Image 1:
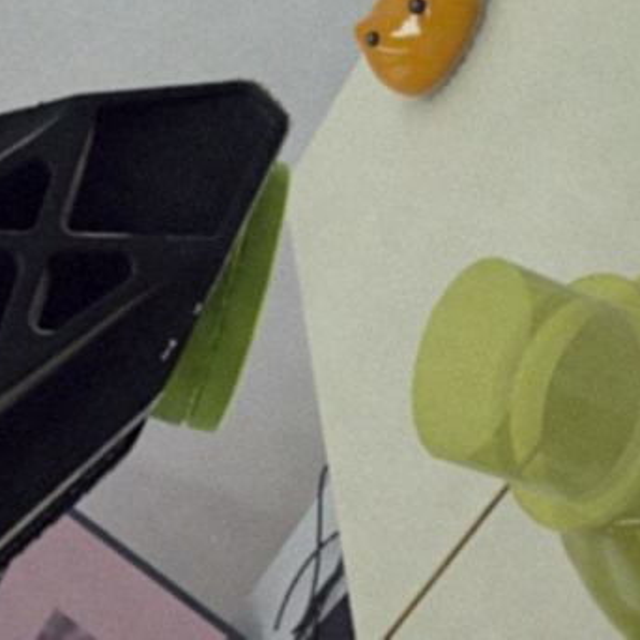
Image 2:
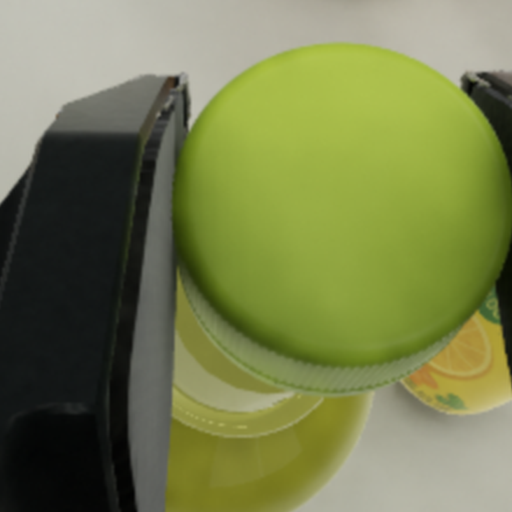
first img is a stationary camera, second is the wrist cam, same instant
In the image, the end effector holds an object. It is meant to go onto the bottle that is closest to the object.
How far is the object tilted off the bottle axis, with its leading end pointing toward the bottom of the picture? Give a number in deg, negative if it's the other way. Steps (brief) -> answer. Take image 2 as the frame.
Leading end at [329, 249]
10 mm back along its center line: [338, 220]
If it were straight, that would be at [362, 219]
The difference has a component of 1.6 px toward the bottom of the picture
At about 10.61 px/mm, that's 1.6 / 10.61 = 0.2 mm
Its tail end leans asin(0.2 / 10) = 1° that way, so its leading end points toward the top of the picture
So: -1
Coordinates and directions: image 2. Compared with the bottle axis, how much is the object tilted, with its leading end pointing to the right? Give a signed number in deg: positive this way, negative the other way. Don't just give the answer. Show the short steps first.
Leading end at [329, 249]
10 mm back along its center line: [338, 220]
If it were straight, that would be at [362, 219]
The difference has a component of 23.8 px to the left
At about 10.7 px/mm, that's 23.8 / 10.7 = 2.2 mm
Its tail end leans asin(2.2 / 10) = 13° that way, so its leading end points to the right
So: 13
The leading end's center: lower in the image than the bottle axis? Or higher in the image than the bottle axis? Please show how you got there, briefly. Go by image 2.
Leading end at [329, 249], bottle at [267, 297]
Gap along the axis ≈ 27.1 mm
Pushed straight on, it lands at [263, 309]
Its miss has a component of 12.6 px toward the bottom of the picture
Scale that way ≈ 7.9 px/mm
Offset = 12.6 / 7.9 = 1.6 mm
So: Lower
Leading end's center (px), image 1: [253, 294]
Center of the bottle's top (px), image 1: [466, 355]
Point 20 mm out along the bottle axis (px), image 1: [316, 300]
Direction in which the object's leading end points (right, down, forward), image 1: [0.95, 0.29, 0.13]
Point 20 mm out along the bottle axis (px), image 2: [314, 254]
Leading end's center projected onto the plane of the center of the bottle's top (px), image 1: [461, 369]
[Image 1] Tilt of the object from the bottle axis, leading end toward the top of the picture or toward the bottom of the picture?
Up
